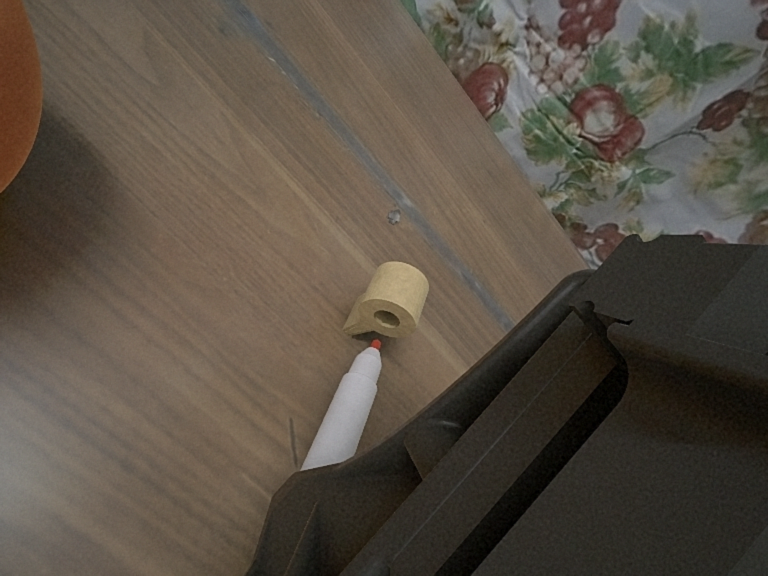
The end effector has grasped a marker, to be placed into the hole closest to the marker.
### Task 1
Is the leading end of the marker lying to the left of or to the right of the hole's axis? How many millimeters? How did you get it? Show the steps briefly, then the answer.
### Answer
Leading end at x=377, y=339, hole at x=386, y=319
Gap along the axis ≈ 12.1 mm
Pushed straight in, it lands at x=385, y=321
Its miss has a component of 0.4 px left
Scale that way ≈ 1.91 px/mm
Offset = 0.4 / 1.91 = 0.2 mm
So: left, 0.2 mm

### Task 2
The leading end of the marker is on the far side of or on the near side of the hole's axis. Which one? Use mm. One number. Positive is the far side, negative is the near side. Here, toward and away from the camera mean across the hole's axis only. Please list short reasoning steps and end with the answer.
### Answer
Leading end at x=377, y=339, hole at x=386, y=319
Gap along the axis ≈ 12.1 mm
Pushed straight in, it lands at x=385, y=321
Its miss has a component of 2.3 px to the far side
Scale that way ≈ 1.06 px/mm
Offset = 2.3 / 1.06 = 2.2 mm
So: 2.2

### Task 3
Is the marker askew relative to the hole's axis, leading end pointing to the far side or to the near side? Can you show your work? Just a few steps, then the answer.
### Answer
If it were straight, the marker would be seen about 60° from end-on
It's seen about 51° from end-on
Its tail end leans 60 - 51 = 9° to the near side, so its leading end points to the far side
So: far side
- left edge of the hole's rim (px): x=373, y=314
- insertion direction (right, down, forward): [0.32, -0.72, 0.62]
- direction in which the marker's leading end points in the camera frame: [0.28, -0.62, 0.73]
